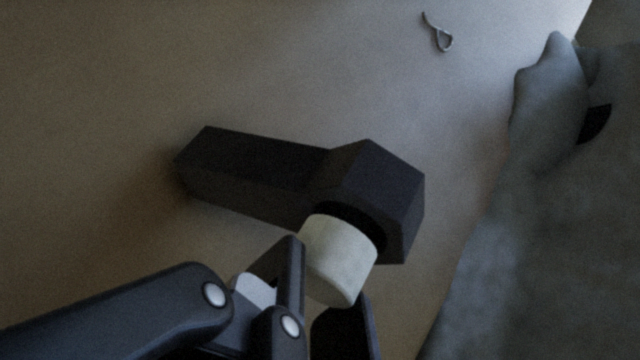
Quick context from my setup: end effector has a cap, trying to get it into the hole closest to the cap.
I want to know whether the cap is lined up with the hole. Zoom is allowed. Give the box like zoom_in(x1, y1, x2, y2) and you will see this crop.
zoom_in(260, 150, 460, 350)
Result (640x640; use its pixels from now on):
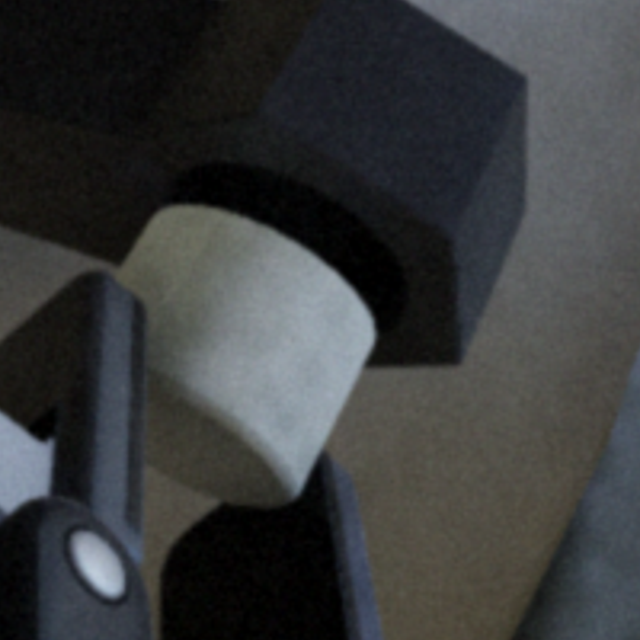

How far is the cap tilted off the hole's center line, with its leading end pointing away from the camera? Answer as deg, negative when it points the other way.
-5

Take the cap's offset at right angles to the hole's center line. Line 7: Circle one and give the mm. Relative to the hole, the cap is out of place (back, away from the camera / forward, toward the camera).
Forward, toward the camera, 9 mm

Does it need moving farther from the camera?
Yes.

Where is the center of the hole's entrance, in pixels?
(282, 255)

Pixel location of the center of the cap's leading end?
(258, 285)

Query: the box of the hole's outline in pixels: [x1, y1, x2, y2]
[164, 162, 407, 339]

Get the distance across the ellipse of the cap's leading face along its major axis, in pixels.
253

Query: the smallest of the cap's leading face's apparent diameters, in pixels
103

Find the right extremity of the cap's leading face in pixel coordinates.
(370, 349)

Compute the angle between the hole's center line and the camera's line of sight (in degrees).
59

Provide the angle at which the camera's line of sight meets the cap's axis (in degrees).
66

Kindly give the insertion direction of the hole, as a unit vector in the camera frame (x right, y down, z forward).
[0.45, -0.69, 0.57]

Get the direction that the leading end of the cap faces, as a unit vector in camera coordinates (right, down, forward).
[0.47, -0.73, 0.49]

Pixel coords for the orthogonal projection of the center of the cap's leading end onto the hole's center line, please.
(245, 323)

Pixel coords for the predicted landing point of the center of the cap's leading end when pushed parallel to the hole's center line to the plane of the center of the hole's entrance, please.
(297, 215)
